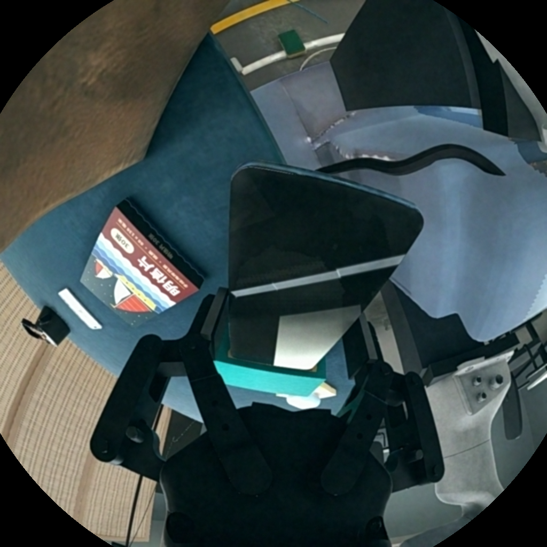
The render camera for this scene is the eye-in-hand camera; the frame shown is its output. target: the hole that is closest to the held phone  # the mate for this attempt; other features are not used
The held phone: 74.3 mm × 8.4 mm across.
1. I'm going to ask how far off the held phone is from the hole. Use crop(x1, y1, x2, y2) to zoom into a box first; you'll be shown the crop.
crop(110, 110, 420, 420)
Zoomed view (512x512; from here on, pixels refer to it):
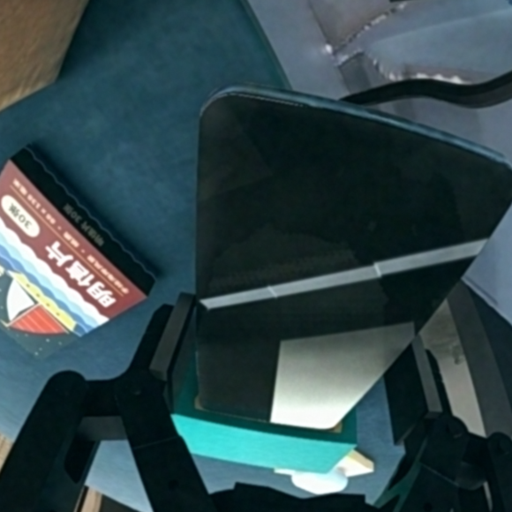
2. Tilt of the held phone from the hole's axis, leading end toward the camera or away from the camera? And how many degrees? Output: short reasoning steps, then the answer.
Leading end at [266, 414]
50 mm back along its center line: [283, 376]
If it were straight, that would be at [286, 365]
The difference has a component of 10.8 px toward the camera
At about 1.88 px/mm, that's 10.8 / 1.88 = 5.7 mm
Its back end leans asin(5.7 / 50) = 7° that way, so its leading end points away from the camera
Final answer: away, 7 degrees
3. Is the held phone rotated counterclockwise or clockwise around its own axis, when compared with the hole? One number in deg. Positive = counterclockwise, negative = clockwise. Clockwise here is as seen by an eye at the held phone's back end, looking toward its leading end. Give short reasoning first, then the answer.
Across its leading end, its midline runs from [206, 404] to [325, 422]
Matched to the hole, that would run from [206, 403] to [325, 423]
So it's rolled about 1° counterclockwise
Final answer: +1
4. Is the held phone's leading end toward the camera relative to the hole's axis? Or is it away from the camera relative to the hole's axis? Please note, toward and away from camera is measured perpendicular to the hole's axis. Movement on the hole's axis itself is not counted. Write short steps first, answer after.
Leading end at [266, 414], hole at [269, 414]
Gap along the axis ≈ 2.4 mm
Pushed straight in, it lands at [265, 416]
Its miss has a component of 3.9 px toward the camera
Scale that way ≈ 1.57 px/mm
Offset = 3.9 / 1.57 = 2.5 mm
Final answer: toward
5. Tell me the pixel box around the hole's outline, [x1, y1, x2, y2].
[200, 393, 334, 431]
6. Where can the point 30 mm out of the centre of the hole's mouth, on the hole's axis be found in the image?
[280, 387]
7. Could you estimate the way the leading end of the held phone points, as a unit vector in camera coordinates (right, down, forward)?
[-0.15, 0.67, 0.73]
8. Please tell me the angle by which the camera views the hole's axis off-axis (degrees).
28 degrees
